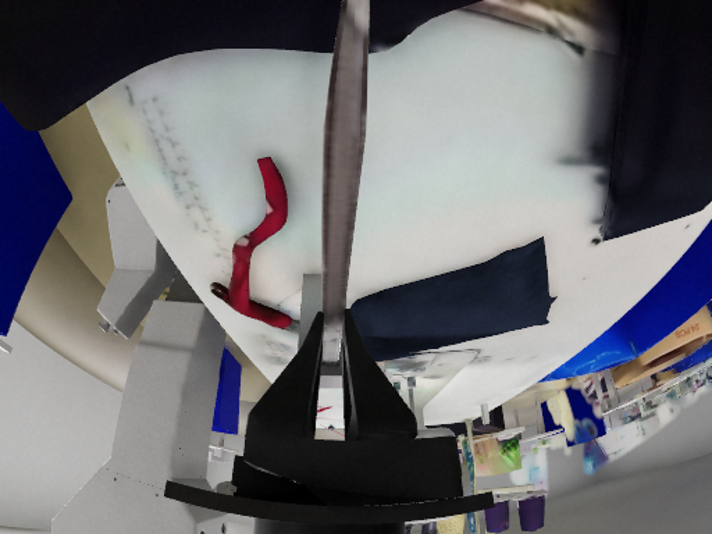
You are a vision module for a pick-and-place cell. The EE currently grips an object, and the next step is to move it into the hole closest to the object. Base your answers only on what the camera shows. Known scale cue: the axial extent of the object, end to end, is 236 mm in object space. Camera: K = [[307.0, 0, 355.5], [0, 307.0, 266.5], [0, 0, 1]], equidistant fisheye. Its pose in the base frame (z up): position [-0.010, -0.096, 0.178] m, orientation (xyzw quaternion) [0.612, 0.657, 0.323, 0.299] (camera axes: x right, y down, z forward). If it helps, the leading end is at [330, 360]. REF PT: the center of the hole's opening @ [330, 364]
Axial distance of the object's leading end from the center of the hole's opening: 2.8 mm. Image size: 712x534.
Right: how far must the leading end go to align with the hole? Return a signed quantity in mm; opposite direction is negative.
0
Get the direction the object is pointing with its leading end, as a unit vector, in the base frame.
[1.00, -0.02, -0.02]
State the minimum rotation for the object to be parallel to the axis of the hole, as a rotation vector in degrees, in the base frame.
[0, -1, 1]
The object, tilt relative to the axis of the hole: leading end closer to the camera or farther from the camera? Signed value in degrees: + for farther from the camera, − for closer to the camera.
1
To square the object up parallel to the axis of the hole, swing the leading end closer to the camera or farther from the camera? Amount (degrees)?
1 degree closer
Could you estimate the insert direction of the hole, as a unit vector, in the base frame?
[1.00, 0.00, 0.00]
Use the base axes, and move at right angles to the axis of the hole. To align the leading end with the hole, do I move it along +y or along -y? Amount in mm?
0 mm
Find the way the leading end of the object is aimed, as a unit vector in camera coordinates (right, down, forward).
[-0.09, 0.59, 0.80]
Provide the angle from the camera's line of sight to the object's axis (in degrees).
19
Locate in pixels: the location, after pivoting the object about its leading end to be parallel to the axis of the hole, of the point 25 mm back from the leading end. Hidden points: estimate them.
[331, 347]
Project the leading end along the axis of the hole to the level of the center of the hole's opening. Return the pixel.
[330, 361]
